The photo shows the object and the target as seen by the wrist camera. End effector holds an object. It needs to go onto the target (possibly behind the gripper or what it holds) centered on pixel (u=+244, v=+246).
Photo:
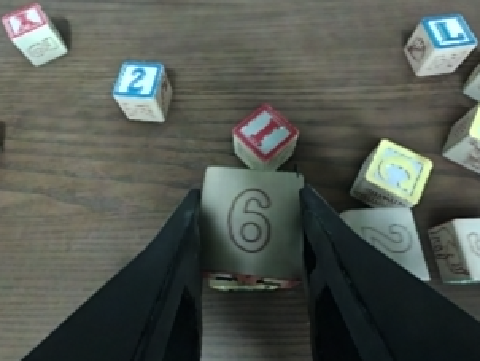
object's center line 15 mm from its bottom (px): [250, 229]
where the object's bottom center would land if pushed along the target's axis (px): [250, 247]
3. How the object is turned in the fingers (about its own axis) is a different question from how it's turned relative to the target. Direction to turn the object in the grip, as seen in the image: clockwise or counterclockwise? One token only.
counterclockwise
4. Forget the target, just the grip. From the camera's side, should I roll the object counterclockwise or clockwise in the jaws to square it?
counterclockwise
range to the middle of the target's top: 13.8 cm
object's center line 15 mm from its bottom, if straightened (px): [250, 230]
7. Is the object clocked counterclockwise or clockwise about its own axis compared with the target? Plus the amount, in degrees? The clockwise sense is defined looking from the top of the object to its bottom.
6.3 degrees clockwise
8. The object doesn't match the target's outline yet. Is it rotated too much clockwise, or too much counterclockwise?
It's rotated too much clockwise.
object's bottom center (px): [250, 238]
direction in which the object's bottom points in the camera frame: [0.04, 0.46, 0.89]
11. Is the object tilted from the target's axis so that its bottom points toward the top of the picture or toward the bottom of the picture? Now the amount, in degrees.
1.1 degrees down
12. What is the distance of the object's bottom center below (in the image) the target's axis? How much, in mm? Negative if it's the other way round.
0.3
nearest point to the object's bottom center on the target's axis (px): [244, 238]
